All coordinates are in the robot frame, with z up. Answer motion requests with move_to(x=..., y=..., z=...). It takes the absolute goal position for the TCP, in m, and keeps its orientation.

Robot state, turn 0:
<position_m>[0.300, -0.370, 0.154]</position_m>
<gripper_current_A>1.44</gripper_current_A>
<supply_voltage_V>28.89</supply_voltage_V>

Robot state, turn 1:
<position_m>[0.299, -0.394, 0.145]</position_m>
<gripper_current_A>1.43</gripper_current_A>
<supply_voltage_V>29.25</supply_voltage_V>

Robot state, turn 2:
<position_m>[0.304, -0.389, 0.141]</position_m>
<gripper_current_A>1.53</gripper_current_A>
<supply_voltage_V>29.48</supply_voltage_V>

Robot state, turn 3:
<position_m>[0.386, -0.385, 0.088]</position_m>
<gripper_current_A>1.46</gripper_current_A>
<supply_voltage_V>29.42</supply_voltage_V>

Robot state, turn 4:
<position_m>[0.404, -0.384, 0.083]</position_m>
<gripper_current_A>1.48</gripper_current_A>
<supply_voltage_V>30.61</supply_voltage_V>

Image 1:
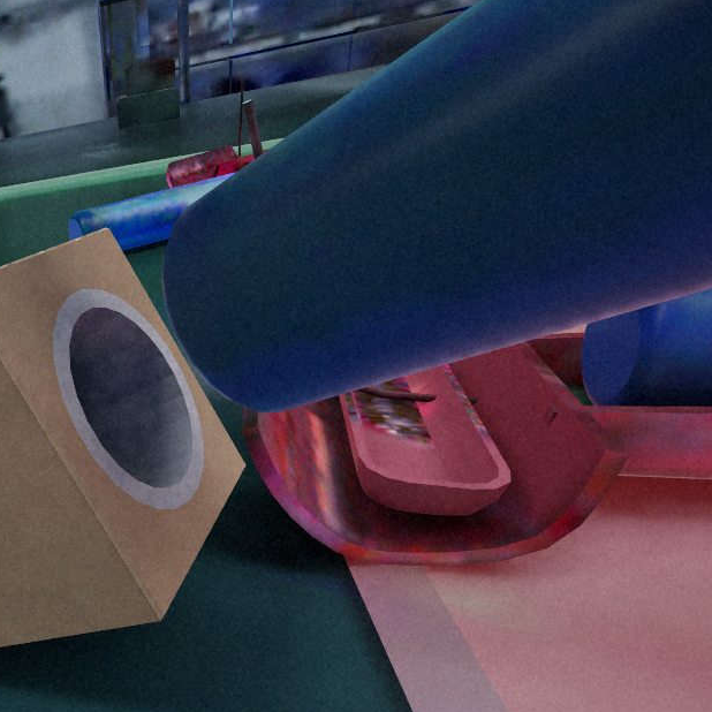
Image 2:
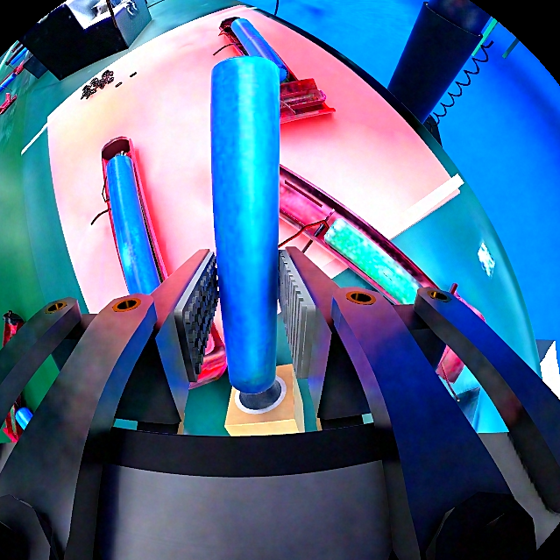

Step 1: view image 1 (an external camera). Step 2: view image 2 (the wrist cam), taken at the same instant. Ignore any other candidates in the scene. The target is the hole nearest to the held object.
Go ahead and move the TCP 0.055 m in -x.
move_to(x=0.349, y=-0.384, z=0.083)
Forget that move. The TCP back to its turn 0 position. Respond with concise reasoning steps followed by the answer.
Now at [0.404, -0.384, 0.083]
Move by [-0.104, 0.014, 0.071]
x: 0.404 - 0.104 = 0.300
y: -0.384 + 0.014 = -0.370
z: 0.083 + 0.071 = 0.154
So: move_to(x=0.300, y=-0.370, z=0.154)
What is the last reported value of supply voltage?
30.61 V
